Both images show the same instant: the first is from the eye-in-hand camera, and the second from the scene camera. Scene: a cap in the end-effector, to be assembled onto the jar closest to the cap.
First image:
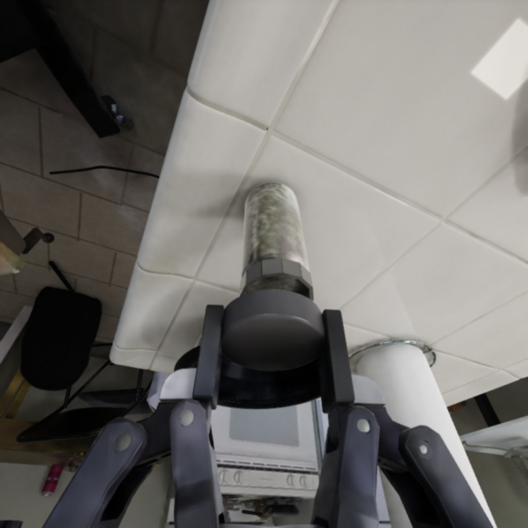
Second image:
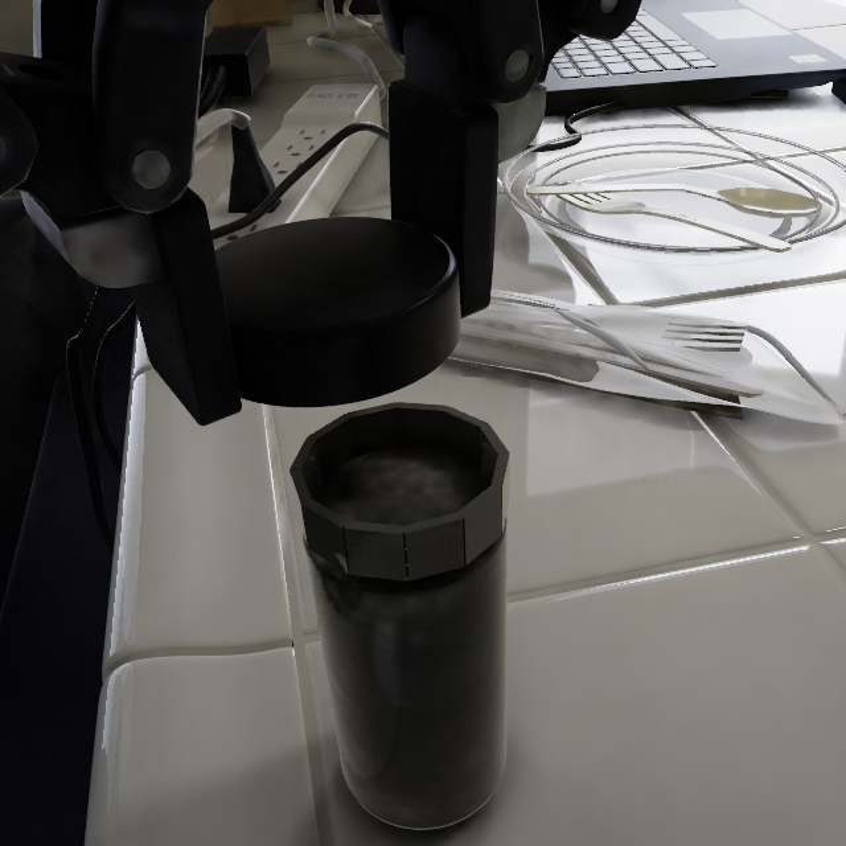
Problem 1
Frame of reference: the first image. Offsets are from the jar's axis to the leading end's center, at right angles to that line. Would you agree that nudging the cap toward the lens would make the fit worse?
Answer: Yes
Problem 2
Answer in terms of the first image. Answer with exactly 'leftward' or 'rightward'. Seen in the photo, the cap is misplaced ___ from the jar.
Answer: leftward
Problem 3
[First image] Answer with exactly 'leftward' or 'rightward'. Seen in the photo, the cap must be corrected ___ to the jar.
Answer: rightward
